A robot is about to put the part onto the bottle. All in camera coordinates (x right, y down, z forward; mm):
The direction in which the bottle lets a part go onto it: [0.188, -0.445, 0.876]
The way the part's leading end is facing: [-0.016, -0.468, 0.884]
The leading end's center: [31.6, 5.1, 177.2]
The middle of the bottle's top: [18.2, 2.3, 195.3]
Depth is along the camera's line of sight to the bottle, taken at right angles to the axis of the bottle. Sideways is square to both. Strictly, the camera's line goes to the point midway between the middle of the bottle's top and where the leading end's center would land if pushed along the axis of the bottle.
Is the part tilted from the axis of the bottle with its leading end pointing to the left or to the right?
Left
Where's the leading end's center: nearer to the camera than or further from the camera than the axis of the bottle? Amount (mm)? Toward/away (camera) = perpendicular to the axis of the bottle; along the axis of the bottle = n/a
6.8 mm nearer
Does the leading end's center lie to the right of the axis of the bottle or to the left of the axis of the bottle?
Right
